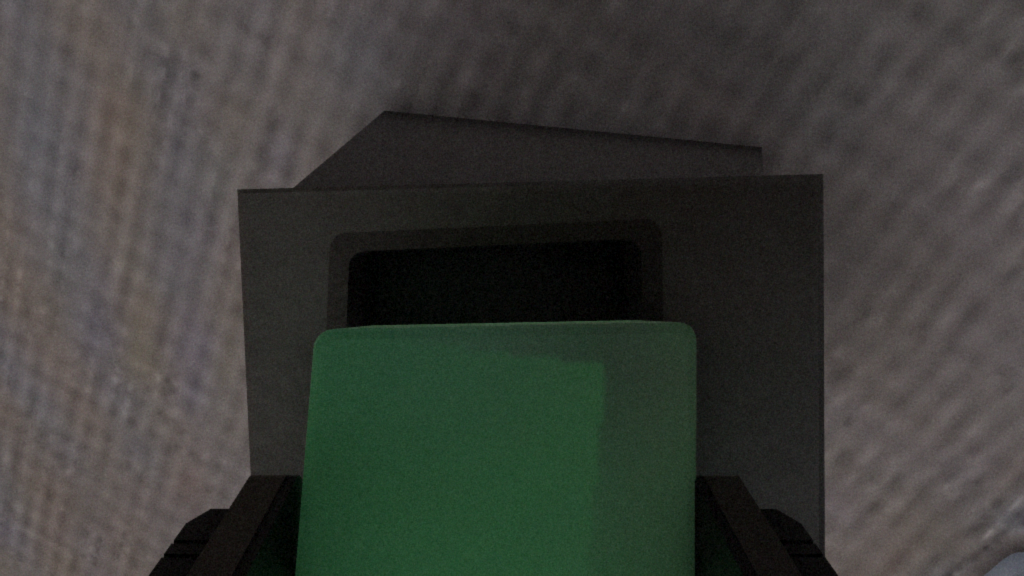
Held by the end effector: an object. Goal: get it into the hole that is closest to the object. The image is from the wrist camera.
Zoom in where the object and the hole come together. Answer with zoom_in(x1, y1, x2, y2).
zoom_in(210, 46, 740, 576)
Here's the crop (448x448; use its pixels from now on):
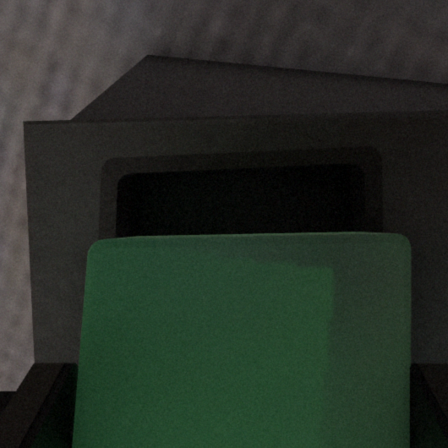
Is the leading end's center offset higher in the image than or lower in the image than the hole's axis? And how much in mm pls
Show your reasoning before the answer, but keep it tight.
Leading end at (239, 351), hole at (236, 287)
Gap along the axis ≈ 3.1 mm
Pushed straight in, it lands at (239, 348)
Its miss has a component of 60.9 px down in the image
Scale that way ≈ 4.45 px/mm
Offset = 60.9 / 4.45 = 13.7 mm
Answer: Lower, 13.7 mm
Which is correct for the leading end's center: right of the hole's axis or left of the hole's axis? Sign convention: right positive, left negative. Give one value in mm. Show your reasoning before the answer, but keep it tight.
Leading end at (239, 351), hole at (236, 287)
Gap along the axis ≈ 3.1 mm
Pushed straight in, it lands at (239, 348)
Its miss has a component of 2.9 px right
Scale that way ≈ 4.5 px/mm
Offset = 2.9 / 4.5 = 0.6 mm
Answer: +0.6
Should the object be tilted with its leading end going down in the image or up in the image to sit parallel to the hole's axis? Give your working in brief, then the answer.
Leading end at (239, 351)
50 mm back along its center line: (240, 397)
If it were straight, that would be at (243, 425)
The difference has a component of 27.9 px up in the image
At about 6.01 px/mm, that's 27.9 / 6.01 = 4.6 mm
Its rear end leans asin(4.6 / 50) = 5° that way, so its leading end points down in the image
Answer: Up
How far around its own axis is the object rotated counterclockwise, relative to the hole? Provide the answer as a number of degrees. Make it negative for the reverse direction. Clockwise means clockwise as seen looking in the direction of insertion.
-2
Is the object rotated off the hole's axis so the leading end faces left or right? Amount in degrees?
0°
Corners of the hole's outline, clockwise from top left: (102, 170), (364, 163), (368, 401), (112, 410)
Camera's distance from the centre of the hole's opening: 19.8 cm
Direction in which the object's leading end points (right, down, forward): [-0.02, 0.02, 1.00]
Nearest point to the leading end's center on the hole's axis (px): (236, 289)
